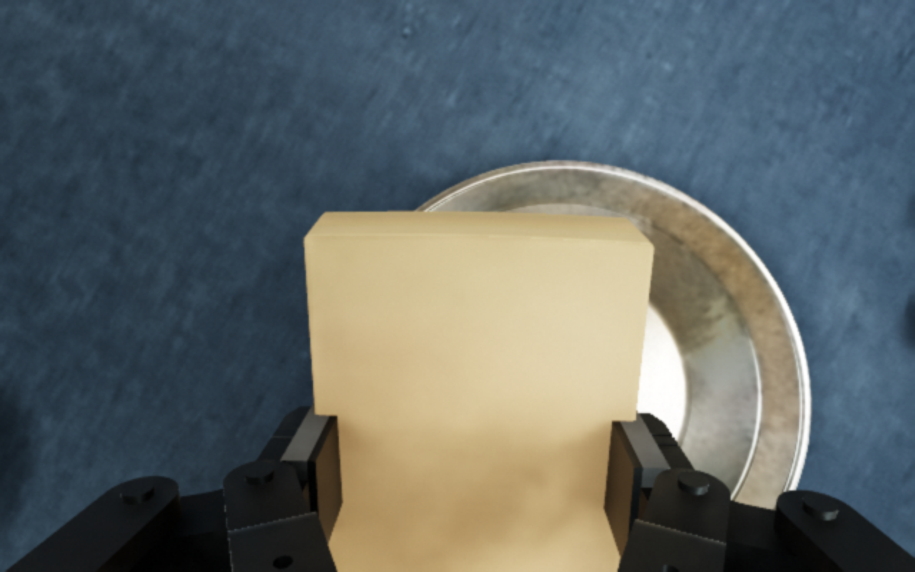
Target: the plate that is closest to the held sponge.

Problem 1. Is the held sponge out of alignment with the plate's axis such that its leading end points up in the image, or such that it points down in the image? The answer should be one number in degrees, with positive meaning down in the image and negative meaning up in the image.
-19.0
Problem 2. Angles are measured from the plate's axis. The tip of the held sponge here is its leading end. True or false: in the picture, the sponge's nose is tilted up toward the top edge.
True
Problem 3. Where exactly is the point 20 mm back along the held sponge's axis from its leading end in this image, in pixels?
[473, 456]
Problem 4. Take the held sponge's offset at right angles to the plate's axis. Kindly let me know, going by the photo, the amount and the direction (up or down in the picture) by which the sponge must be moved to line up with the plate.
Down, 0.9 mm
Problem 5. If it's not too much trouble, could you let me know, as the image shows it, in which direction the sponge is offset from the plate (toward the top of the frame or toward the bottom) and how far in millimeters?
Toward the top of the frame, 0.9 mm
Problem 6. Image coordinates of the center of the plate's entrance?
[563, 400]
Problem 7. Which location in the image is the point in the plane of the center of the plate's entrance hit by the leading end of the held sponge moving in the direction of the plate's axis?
[474, 397]
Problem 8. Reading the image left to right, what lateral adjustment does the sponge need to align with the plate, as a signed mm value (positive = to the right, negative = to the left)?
+25.2 mm
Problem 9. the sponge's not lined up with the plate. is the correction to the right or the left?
to the right
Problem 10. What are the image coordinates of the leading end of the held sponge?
[473, 411]
